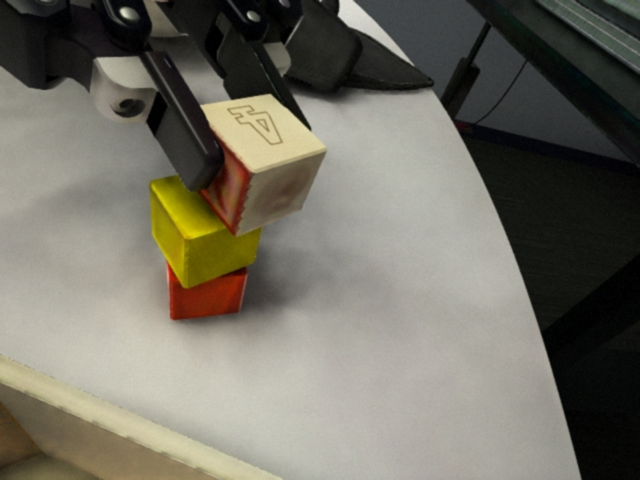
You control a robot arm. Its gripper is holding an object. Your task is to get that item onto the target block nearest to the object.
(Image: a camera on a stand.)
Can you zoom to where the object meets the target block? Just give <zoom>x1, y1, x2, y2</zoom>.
<zoom>80, 60, 390, 370</zoom>
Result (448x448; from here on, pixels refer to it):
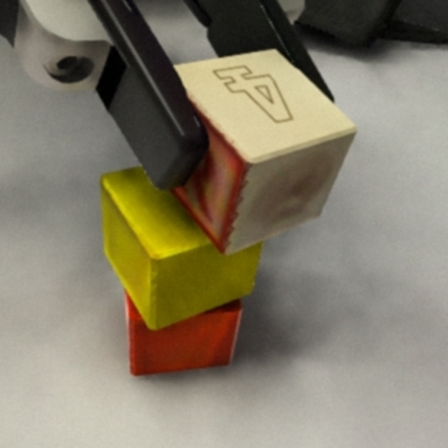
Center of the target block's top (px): (185, 197)
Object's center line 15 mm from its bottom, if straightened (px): (247, 143)
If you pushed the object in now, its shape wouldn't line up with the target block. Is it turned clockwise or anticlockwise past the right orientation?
It's turned anticlockwise past it.
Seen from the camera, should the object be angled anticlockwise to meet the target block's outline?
No
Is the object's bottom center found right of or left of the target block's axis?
Right
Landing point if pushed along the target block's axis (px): (237, 205)
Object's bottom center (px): (239, 194)
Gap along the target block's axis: 3.7 mm
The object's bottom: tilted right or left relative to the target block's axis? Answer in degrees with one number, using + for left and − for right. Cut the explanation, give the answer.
4
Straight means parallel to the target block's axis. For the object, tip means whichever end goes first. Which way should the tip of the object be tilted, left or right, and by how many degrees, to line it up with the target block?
Right, 4 degrees
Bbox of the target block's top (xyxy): [96, 148, 272, 259]
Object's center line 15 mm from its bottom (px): (251, 147)
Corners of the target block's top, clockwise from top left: (96, 172), (211, 148), (272, 222), (153, 259)
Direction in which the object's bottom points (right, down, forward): [-0.33, 0.61, 0.72]
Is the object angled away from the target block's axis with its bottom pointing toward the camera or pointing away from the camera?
Away
